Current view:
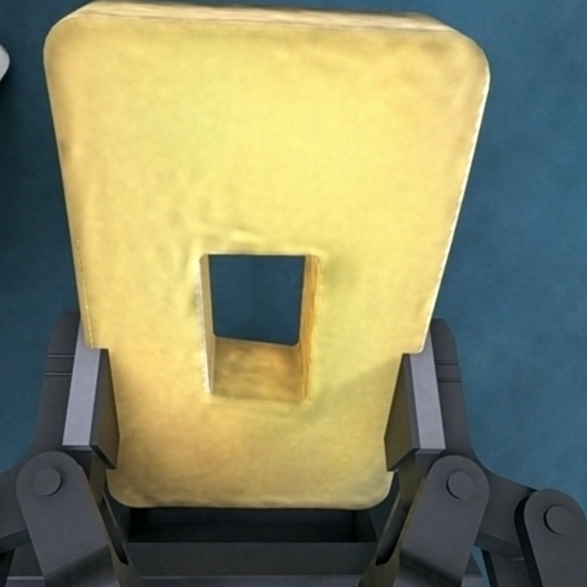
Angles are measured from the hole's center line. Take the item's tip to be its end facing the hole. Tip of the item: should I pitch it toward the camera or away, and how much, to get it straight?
Toward, 9.1°
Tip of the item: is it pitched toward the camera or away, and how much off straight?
Away, 9.1°
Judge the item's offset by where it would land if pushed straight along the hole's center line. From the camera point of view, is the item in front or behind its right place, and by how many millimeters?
In front, 4.4 mm
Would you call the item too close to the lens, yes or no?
Yes
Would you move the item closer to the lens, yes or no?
No
